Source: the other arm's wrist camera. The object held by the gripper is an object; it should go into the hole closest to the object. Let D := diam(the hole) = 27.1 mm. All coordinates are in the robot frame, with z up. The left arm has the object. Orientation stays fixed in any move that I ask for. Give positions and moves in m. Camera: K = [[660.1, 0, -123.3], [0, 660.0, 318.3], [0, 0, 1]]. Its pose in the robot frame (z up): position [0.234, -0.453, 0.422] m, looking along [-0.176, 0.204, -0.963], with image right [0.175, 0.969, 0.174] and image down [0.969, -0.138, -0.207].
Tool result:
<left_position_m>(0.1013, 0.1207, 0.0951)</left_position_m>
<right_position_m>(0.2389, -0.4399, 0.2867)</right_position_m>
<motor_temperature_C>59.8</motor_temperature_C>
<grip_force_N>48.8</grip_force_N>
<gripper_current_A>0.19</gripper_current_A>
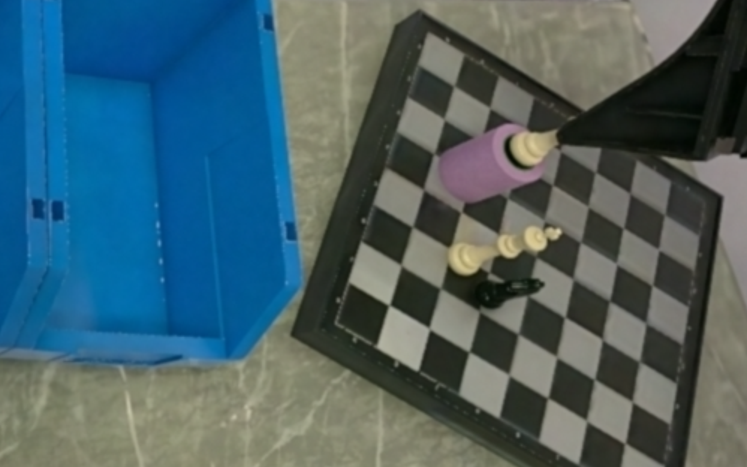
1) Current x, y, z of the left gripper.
(0.1013, 0.1207, 0.0951)

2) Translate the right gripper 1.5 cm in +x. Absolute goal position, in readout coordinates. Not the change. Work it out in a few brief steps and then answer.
Now at (0.2389, -0.4399, 0.2867)
Move by (0.0150, 0.0000, 0.0000)
x: 0.2389 + 0.0150 = 0.2539
y: -0.4399 + 0.0000 = -0.4399
z: 0.2867 + 0.0000 = 0.2867
So: (0.2539, -0.4399, 0.2867)
